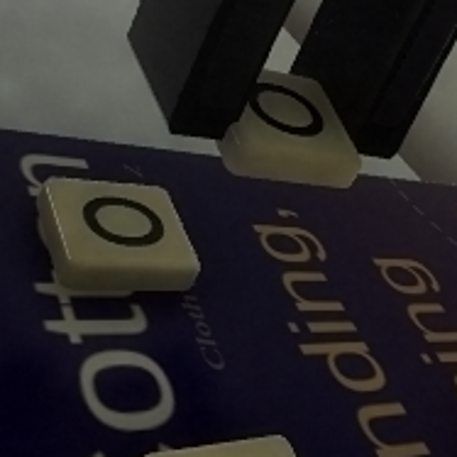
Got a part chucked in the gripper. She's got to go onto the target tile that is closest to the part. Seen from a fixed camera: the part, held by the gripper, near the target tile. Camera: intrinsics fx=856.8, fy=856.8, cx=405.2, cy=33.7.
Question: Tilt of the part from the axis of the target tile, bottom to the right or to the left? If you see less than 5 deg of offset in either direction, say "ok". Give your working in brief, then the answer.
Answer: Bottom at (270, 133)
10 mm back along its center line: (305, 76)
If it were straight, that would be at (302, 72)
The difference has a component of 4.2 px to the right
At about 7.6 px/mm, that's 4.2 / 7.6 = 0.6 mm
Its back end leans asin(0.6 / 10) = 3° that way, so its bottom points to the left
So: ok

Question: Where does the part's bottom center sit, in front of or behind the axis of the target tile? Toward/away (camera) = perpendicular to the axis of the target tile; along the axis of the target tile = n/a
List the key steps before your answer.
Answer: Bottom at (270, 133), target tile at (124, 220)
Gap along the axis ≈ 22.7 mm
Pushed straight on, it lands at (204, 263)
Its miss has a component of 8.0 px toward the viewer
Scale that way ≈ 4.18 px/mm
Offset = 8.0 / 4.18 = 1.9 mm
So: In front

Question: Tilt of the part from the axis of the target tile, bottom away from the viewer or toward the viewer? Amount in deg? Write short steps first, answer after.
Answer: Bottom at (270, 133)
10 mm back along its center line: (305, 76)
If it were straight, that would be at (302, 72)
The difference has a component of 2.8 px toward the viewer
At about 2.77 px/mm, that's 2.8 / 2.77 = 1.0 mm
Its back end leans asin(1.0 / 10) = 6° that way, so its bottom points away from the viewer
So: Away, 6 deg

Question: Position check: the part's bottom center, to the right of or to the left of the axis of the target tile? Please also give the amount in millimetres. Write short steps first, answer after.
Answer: Bottom at (270, 133), target tile at (124, 220)
Gap along the axis ≈ 22.7 mm
Pushed straight on, it lands at (204, 263)
Its miss has a component of 91.4 px to the right
Scale that way ≈ 7.1 px/mm
Offset = 91.4 / 7.1 = 12.9 mm
So: Right, 12.9 mm
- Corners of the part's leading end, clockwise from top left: (189, 77), (306, 99), (353, 190), (227, 175)
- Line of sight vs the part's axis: 59 deg
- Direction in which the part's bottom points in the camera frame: [-0.51, 0.79, 0.35]
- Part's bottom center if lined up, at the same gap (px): (186, 88)
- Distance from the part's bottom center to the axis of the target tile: 13.0 mm
